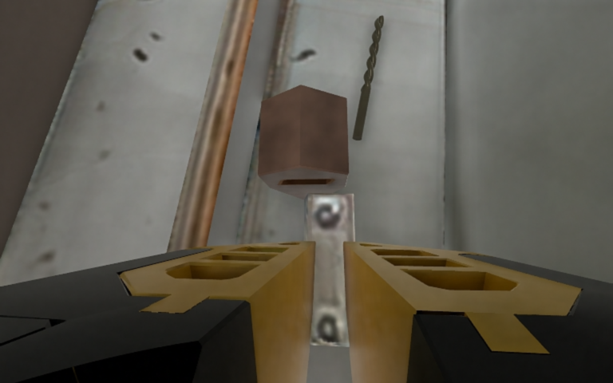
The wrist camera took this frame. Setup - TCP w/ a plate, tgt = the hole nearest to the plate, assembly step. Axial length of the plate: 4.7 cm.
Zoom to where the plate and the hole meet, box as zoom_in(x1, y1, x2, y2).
zoom_in(230, 113, 500, 383)
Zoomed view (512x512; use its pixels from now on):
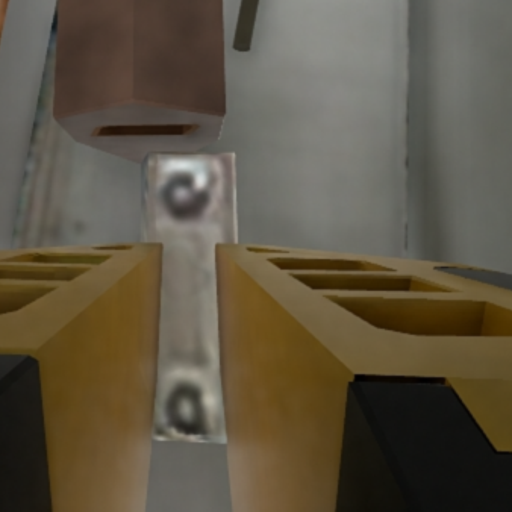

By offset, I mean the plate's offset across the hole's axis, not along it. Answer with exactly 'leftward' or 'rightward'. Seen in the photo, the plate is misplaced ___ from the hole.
rightward

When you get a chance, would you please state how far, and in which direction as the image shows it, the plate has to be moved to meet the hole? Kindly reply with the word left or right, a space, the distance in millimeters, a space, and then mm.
left 8.0 mm

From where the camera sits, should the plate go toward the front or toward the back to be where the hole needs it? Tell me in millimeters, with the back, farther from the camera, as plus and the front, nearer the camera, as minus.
+3.5 mm

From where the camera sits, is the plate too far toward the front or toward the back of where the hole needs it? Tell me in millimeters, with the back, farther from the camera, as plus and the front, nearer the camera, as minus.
-3.5 mm

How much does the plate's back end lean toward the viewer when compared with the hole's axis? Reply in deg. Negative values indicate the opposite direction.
1

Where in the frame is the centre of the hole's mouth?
(142,130)

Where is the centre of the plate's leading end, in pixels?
(186,152)

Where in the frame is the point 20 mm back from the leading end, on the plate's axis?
(187,269)

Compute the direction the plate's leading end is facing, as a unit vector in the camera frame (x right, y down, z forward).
[0.01, -0.97, 0.24]

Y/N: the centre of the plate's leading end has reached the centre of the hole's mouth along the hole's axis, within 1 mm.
No

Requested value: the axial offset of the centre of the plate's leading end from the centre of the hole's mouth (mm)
5.0

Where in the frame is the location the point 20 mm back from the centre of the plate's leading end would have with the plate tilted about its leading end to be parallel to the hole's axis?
(187,269)

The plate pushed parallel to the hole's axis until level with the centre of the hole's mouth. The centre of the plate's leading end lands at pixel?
(186,125)
